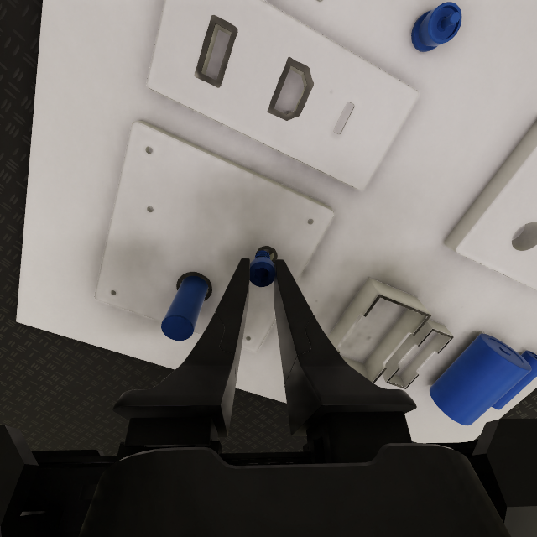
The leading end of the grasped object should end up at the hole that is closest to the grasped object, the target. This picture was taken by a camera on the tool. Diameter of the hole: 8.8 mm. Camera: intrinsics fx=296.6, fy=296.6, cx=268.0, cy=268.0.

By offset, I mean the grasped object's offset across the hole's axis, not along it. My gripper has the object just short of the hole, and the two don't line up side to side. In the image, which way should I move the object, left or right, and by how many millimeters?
Right, 2.3 mm
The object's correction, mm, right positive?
2.3 mm
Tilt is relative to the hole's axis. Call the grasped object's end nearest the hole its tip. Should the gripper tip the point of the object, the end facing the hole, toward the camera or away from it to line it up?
Toward the camera
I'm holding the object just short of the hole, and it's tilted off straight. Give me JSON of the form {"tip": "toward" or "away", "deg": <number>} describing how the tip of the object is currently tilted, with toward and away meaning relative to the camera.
{"tip": "away", "deg": 8}
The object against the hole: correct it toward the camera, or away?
away
